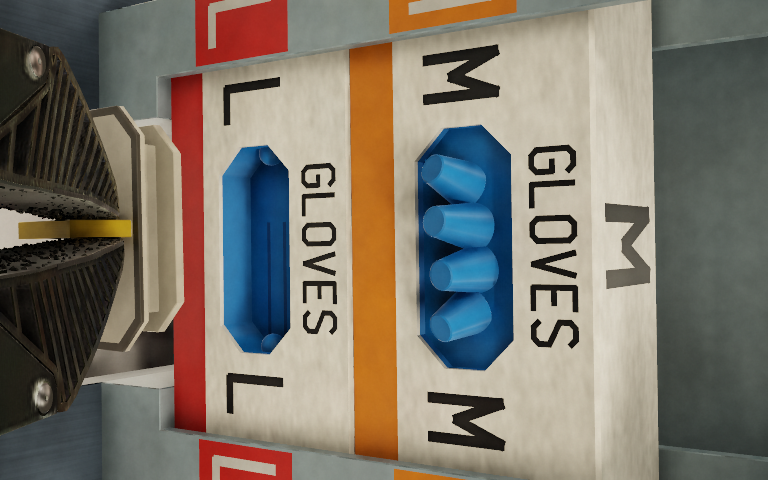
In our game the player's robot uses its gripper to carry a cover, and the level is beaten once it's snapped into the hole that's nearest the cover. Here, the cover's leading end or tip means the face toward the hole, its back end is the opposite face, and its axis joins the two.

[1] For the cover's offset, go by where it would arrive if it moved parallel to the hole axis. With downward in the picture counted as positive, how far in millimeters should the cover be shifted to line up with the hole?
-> +5.4 mm

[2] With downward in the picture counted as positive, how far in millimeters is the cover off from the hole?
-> -5.4 mm

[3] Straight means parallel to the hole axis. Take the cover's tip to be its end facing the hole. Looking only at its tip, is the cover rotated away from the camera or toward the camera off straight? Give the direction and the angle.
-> Toward the camera, 3°

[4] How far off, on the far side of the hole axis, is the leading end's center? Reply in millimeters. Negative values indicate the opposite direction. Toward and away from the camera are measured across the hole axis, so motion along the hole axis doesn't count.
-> 1.9

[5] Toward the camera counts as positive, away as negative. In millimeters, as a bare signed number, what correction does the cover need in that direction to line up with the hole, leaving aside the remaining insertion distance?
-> 1.9
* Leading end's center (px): [149, 228]
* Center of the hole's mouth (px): [253, 249]
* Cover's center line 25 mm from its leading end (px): [59, 229]
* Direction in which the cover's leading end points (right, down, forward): [0.60, -0.02, 0.80]
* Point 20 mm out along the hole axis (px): [201, 249]
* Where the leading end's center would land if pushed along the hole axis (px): [248, 230]
